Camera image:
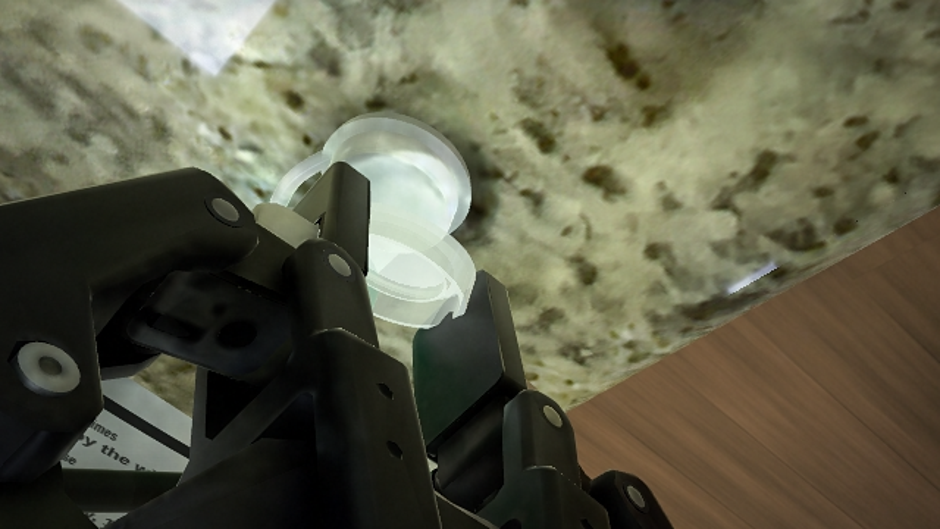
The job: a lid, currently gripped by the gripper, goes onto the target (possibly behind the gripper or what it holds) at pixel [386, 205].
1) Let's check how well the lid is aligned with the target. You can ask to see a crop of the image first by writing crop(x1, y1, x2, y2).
crop(270, 70, 580, 380)
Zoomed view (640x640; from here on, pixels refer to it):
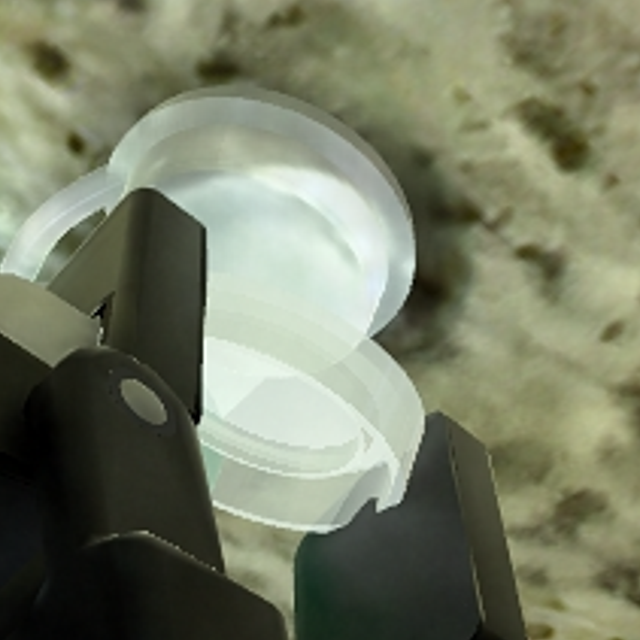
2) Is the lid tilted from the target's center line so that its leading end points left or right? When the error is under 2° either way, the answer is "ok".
right
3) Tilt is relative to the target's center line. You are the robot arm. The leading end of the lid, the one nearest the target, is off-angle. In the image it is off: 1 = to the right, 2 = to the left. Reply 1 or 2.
1
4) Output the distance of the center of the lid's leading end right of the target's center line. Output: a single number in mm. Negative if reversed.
5.9
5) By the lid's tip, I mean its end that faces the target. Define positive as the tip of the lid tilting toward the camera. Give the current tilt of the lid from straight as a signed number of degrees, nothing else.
18
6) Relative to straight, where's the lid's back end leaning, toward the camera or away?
It's leaning away from the camera.
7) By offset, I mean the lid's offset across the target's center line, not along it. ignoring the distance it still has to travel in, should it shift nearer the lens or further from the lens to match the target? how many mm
nearer the lens, 1.4 mm
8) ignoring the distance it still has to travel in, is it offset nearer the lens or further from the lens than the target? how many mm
further from the lens, 1.4 mm
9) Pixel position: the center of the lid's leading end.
(268, 375)
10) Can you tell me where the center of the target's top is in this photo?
(240, 278)
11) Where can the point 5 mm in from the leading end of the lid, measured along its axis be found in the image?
(248, 418)
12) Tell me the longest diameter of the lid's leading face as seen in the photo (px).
334 px
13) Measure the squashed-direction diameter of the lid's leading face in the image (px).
158 px
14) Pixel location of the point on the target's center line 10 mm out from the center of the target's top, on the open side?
(213, 342)
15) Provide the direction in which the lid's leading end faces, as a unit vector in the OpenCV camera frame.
[0.33, -0.80, 0.49]
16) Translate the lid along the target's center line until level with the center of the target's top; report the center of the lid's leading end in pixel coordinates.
(292, 310)
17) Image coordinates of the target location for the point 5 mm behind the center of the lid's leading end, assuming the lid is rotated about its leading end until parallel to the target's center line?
(255, 409)
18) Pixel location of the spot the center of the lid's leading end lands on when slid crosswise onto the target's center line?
(213, 341)
